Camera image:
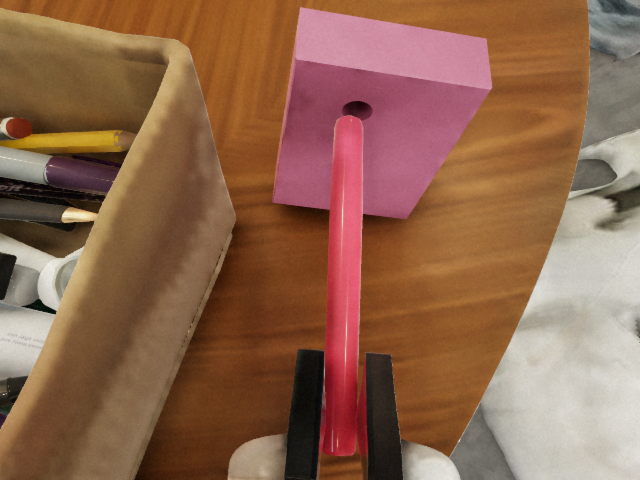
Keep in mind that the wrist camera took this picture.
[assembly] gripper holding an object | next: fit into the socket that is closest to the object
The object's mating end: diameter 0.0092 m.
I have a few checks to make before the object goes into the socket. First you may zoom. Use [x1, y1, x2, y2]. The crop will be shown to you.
[250, 0, 470, 220]
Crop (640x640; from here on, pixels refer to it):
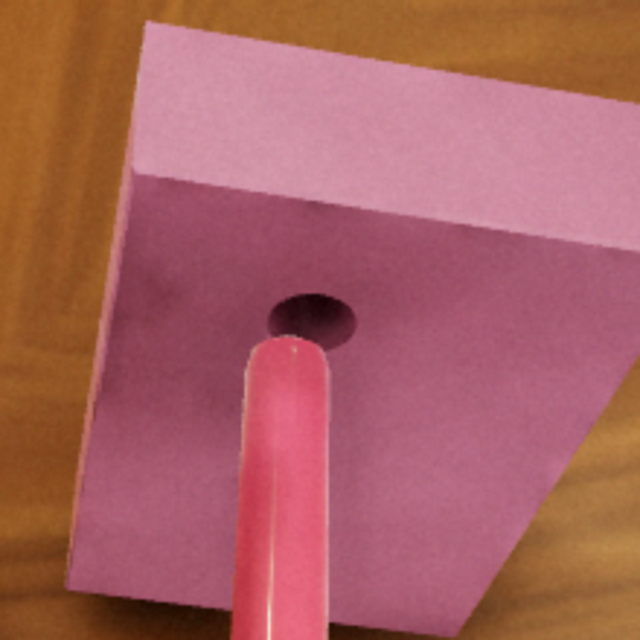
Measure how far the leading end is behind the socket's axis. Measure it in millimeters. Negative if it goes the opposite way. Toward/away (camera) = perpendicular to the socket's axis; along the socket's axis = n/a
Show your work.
Leading end at (288, 346), socket at (311, 323)
Gap along the axis ≈ 10.5 mm
Pushed straight in, it lands at (290, 270)
Its miss has a component of 52.7 px toward the viewer
Scale that way ≈ 5.98 px/mm
Offset = 52.7 / 5.98 = 8.8 mm
Answer: -8.8
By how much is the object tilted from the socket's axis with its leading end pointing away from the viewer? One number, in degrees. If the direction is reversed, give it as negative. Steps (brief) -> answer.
If it were straight, the object would be seen about 51° from end-on
It's seen about 62° from end-on
Its tail end leans 62 - 51 = 11° away from the viewer, so its leading end points toward the viewer
Answer: -11
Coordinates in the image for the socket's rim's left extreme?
(266, 323)
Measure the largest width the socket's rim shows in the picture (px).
90 px
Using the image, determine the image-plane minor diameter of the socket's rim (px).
58 px
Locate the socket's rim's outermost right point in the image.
(357, 324)
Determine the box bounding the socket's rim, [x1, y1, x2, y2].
[266, 293, 357, 352]
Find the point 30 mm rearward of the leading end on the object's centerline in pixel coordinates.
(279, 611)
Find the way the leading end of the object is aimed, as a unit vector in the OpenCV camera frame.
[0.04, -0.96, 0.27]
